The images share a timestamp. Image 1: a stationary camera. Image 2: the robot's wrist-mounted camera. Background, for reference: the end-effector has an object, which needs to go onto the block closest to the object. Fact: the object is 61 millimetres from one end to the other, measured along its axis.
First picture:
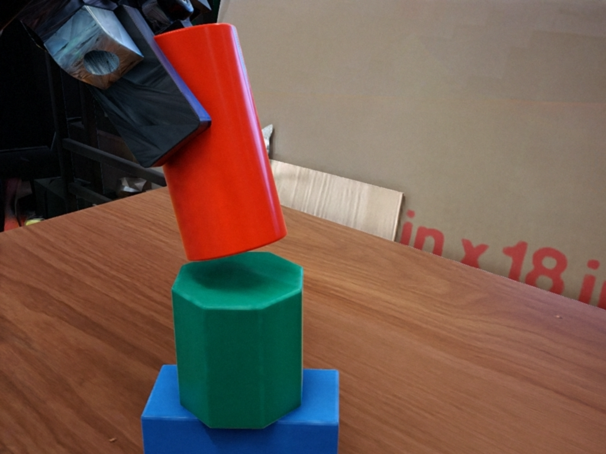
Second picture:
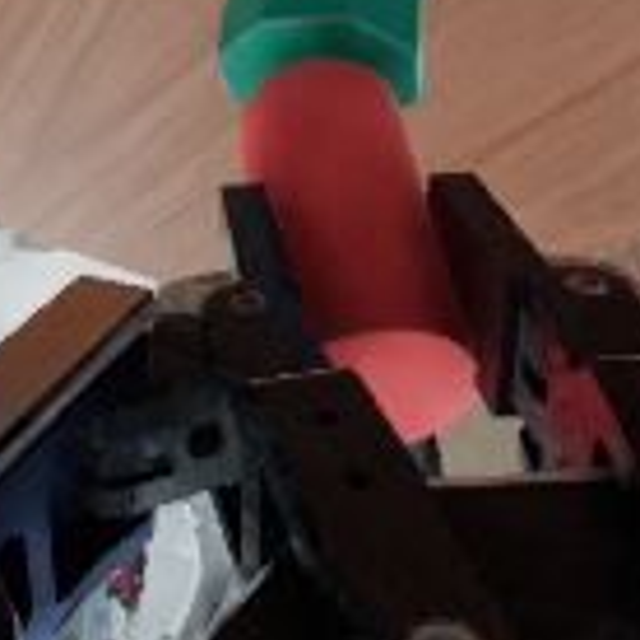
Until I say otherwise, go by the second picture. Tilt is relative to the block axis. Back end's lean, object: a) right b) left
a
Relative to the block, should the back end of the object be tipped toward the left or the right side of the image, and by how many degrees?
Toward the left side, 11.0 degrees
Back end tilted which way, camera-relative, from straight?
Toward the camera.
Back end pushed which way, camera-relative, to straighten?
Away from the camera.
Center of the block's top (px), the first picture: [239, 276]
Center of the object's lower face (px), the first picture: [237, 247]
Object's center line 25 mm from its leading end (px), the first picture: [216, 163]
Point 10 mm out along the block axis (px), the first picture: [237, 244]
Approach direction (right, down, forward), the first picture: [0.00, 0.93, 0.37]
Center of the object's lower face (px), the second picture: [317, 120]
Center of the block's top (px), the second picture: [318, 80]
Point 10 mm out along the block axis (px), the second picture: [315, 124]
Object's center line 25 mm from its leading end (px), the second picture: [337, 216]
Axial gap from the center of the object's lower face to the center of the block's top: 0.0091 m
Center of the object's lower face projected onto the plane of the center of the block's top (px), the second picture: [320, 80]
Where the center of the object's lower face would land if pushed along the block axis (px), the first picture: [239, 275]
